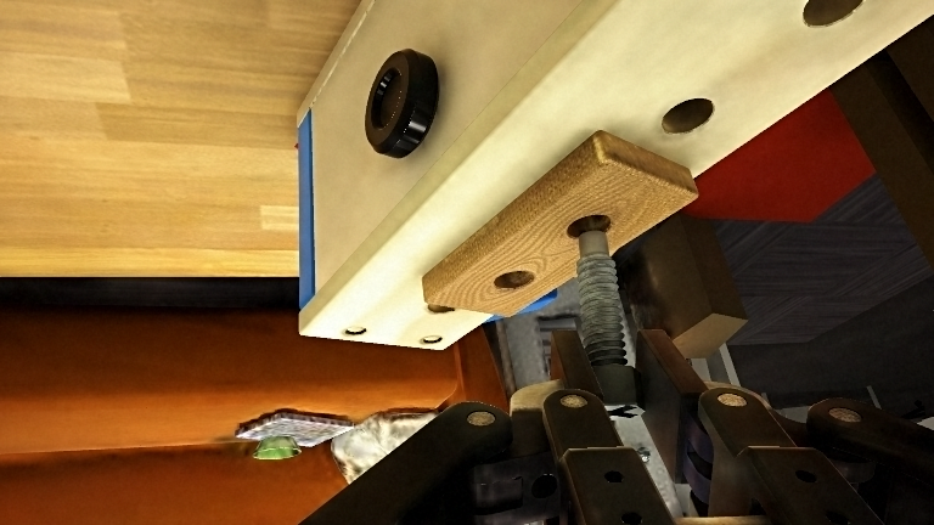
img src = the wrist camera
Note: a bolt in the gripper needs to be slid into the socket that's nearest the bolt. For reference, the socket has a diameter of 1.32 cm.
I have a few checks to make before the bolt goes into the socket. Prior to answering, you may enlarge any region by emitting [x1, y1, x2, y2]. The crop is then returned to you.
[510, 200, 660, 350]
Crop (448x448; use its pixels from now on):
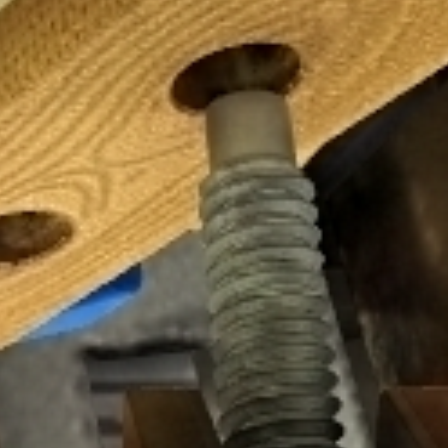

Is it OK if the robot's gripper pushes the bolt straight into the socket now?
Not yet. Tilt the bolt's back end 7.8° right, pivoting on its leading end. Then push it straight in.

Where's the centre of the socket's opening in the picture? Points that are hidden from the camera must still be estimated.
(237, 81)

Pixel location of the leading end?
(246, 108)

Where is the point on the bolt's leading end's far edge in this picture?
(251, 127)

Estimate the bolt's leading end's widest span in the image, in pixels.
87 px

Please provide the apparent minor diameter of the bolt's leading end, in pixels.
41 px

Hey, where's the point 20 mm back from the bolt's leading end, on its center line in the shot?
(266, 293)

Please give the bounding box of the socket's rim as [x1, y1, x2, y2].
[172, 44, 302, 115]

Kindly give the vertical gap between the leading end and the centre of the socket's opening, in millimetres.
3.7 mm

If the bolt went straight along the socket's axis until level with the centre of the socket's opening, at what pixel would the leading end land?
(238, 76)
